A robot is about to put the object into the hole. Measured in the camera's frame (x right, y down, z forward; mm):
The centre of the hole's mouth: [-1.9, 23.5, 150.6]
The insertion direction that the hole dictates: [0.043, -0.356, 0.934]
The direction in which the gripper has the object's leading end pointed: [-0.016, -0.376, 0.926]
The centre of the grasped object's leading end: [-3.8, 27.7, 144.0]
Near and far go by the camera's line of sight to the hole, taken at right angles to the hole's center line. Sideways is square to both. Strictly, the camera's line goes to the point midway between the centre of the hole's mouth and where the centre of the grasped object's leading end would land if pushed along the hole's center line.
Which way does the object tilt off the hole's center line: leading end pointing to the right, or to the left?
left
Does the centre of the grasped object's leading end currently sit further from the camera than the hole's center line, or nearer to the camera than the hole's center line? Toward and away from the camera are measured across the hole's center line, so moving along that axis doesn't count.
further
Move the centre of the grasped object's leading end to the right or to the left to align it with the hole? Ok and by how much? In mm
1.4 mm right
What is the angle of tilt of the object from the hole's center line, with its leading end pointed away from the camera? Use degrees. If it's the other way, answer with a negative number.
-1
